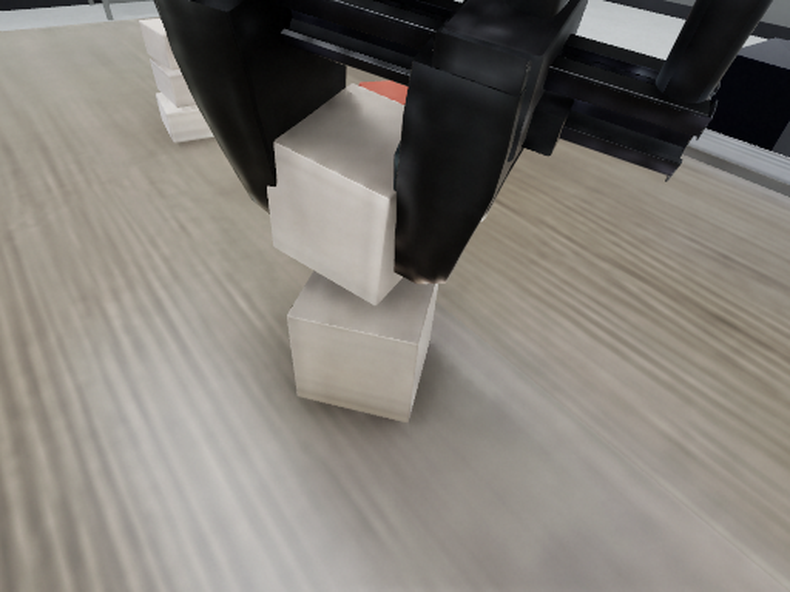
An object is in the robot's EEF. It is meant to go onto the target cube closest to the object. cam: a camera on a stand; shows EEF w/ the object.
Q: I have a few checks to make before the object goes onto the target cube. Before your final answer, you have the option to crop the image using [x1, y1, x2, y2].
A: [150, 60, 470, 380]
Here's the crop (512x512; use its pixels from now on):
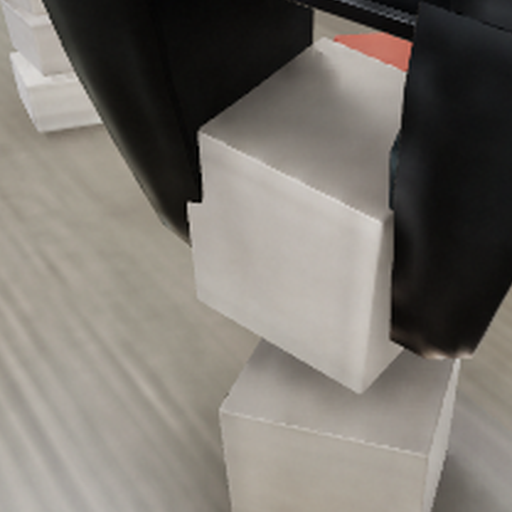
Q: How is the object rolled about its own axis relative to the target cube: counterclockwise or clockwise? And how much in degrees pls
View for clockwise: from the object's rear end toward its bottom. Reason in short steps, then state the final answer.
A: Across its bottom, its midline runs from [260, 250] to [417, 335]
Matched to the target cube, that would run from [245, 267] to [429, 315]
So it's rolled about 19° clockwise
Answer: Clockwise, 19°
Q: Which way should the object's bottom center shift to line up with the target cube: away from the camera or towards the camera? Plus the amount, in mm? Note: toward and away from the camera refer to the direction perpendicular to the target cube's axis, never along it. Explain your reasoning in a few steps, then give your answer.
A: Bottom at [336, 291], target cube at [351, 362]
Gap along the axis ≈ 4.9 mm
Pushed straight on, it lands at [336, 317]
Its miss has a component of 44.3 px away from the camera
Scale that way ≈ 4.3 px/mm
Offset = 44.3 / 4.3 = 10.3 mm
Answer: Towards, 10.3 mm
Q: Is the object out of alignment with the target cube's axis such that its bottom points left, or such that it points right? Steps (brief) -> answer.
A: Bottom at [336, 291]
20 mm back along its center line: [344, 176]
If it were straight, that would be at [337, 165]
The difference has a component of 7.5 px right
At about 7.74 px/mm, that's 7.5 / 7.74 = 1.0 mm
Its rear end leans asin(1.0 / 20) = 3° that way, so its bottom points left
Answer: Left
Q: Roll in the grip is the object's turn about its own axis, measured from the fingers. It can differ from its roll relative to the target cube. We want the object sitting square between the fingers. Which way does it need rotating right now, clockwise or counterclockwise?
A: It needs rotating counterclockwise, by 7°.
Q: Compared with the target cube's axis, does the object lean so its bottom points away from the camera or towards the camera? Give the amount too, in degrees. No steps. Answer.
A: Away, 7°
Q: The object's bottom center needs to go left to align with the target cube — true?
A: No
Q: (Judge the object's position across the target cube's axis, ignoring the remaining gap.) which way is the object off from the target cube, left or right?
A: left
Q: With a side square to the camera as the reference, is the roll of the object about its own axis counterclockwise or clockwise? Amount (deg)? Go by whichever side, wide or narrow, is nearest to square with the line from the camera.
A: Clockwise, 33°
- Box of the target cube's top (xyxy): [216, 288, 467, 456]
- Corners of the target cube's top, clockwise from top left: [289, 288], [467, 322], [429, 456], [216, 409]
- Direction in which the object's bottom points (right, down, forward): [-0.11, 0.65, 0.75]
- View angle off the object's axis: 47°
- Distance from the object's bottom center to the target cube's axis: 10.6 mm
